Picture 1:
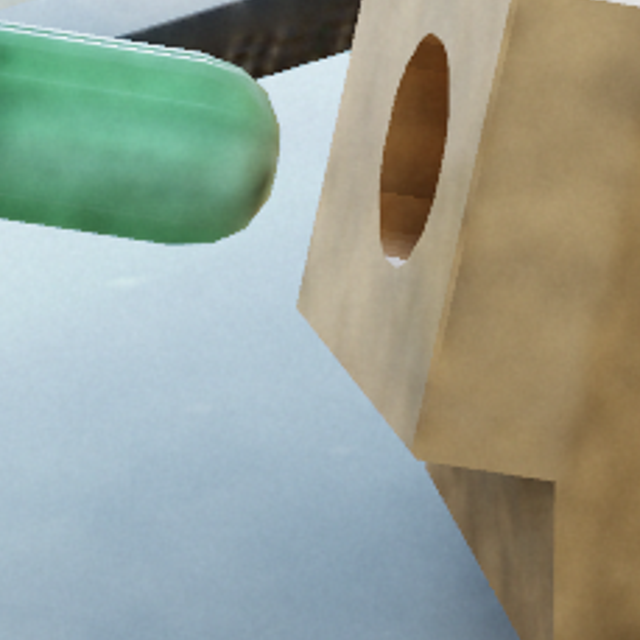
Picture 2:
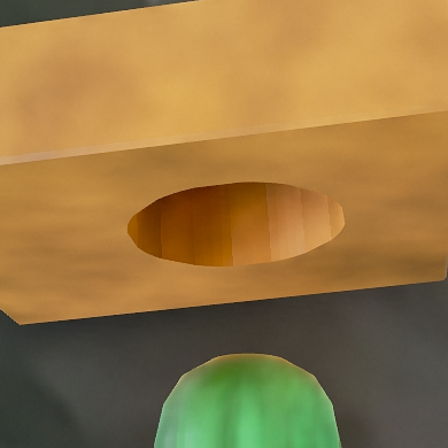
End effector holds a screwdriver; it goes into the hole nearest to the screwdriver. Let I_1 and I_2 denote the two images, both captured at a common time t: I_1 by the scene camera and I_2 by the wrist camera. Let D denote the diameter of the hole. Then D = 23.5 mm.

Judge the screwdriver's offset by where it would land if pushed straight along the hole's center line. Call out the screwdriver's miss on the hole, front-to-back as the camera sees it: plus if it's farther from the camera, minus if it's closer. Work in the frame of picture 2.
+3.7 mm
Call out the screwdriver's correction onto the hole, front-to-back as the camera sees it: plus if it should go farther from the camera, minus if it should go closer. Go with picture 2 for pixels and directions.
-3.7 mm
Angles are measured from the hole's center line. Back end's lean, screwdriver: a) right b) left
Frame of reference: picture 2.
b
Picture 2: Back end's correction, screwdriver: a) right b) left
a
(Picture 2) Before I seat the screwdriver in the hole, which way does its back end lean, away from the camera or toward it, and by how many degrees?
Away from the camera, by 2 degrees.
